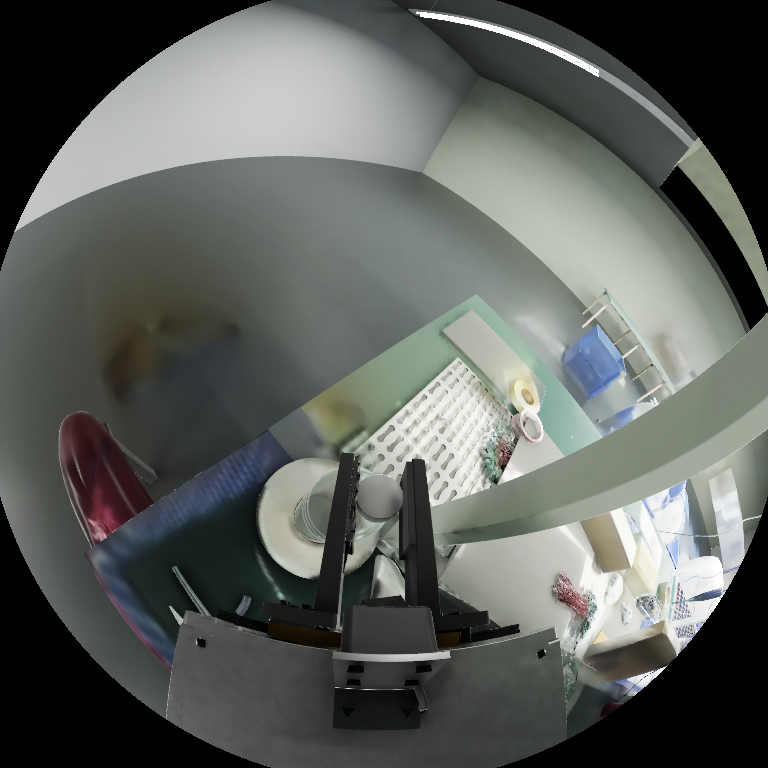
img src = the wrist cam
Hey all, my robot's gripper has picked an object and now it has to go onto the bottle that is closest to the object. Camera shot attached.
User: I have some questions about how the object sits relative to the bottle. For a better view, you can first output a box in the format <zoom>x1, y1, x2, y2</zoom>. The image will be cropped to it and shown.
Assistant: <zoom>300, 460, 420, 580</zoom>
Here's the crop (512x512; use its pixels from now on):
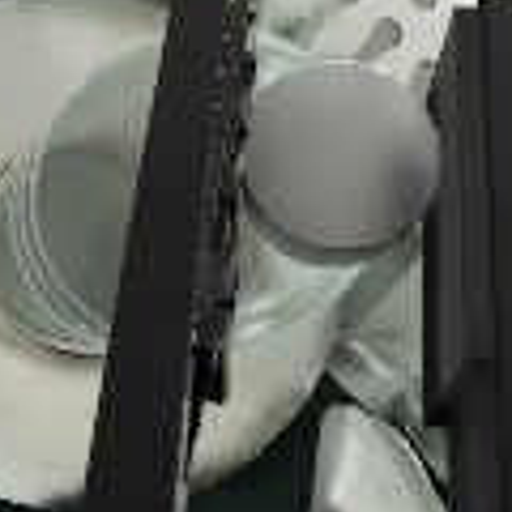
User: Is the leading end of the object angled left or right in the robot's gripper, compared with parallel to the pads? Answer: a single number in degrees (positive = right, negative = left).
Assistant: -1
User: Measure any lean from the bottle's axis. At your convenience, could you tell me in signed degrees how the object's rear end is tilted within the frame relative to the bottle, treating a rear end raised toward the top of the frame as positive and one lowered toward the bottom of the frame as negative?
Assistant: +10°
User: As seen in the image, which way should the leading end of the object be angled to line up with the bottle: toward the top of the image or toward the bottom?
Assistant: top
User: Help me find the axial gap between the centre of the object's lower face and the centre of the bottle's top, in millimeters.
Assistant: 7.2
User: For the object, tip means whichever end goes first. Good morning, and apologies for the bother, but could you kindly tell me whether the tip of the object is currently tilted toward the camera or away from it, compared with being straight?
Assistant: Away
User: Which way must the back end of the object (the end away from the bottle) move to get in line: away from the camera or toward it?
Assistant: Away from the camera
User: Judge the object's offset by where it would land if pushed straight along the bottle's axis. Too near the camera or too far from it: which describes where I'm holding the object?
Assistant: Too near the camera.
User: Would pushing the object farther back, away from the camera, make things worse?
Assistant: No
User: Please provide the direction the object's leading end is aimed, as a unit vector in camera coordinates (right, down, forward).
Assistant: [-0.11, 0.60, 0.79]
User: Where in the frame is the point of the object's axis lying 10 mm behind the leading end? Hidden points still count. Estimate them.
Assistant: [338, 160]
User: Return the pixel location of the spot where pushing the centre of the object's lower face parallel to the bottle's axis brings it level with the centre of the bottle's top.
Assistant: [312, 185]
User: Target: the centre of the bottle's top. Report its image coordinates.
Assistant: [335, 128]
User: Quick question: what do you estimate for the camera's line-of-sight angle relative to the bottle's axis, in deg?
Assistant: 25
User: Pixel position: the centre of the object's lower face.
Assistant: [331, 178]
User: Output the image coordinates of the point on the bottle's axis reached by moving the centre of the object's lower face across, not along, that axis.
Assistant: [355, 118]
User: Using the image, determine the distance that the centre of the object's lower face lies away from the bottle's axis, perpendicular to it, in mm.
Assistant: 9.2
